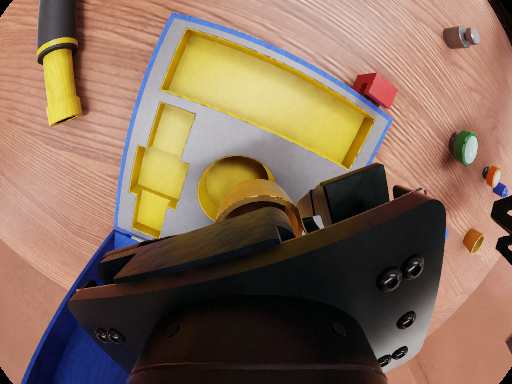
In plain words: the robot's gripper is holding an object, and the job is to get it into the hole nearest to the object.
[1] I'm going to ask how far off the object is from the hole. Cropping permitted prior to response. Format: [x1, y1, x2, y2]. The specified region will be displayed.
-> [160, 110, 370, 320]
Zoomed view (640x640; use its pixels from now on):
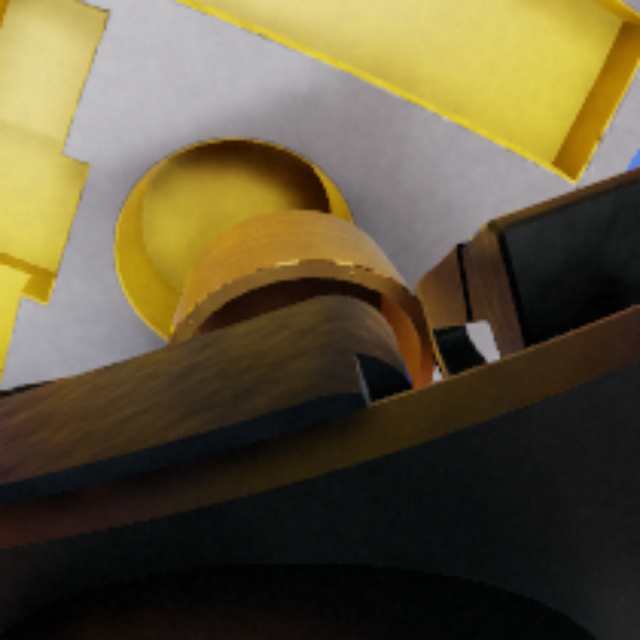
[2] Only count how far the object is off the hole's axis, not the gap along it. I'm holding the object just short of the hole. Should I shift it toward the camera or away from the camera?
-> I should shift it toward the camera.
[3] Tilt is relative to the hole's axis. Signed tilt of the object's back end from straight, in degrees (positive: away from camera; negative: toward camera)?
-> +9°
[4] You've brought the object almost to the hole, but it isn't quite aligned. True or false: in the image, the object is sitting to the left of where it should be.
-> False
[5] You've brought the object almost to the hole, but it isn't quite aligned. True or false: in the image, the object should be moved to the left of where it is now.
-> True
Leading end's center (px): (288, 300)
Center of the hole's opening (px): (235, 258)
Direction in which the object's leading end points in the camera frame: [-0.11, -0.54, 0.83]
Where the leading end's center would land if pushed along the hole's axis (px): (287, 288)
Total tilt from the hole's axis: 9°
